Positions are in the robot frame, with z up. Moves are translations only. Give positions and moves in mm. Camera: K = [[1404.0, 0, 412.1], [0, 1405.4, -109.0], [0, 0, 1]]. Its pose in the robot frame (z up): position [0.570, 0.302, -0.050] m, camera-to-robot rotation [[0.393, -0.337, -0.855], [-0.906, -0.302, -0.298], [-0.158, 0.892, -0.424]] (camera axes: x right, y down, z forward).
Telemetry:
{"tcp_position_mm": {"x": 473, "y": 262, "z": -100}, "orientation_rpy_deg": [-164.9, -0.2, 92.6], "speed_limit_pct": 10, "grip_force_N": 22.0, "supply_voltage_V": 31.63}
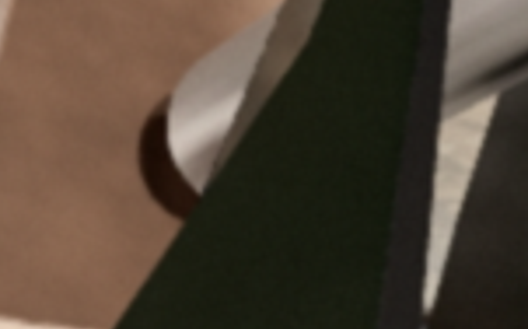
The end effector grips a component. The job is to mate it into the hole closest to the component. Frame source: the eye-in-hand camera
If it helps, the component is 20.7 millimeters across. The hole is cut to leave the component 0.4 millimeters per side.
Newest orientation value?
[-164.9, -0.2, 92.6]
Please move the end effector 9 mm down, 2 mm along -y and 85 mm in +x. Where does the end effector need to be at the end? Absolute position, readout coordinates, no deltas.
{"x": 558, "y": 260, "z": -109}
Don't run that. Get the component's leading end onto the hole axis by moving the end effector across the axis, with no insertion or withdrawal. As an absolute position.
{"x": 473, "y": 258, "z": -104}
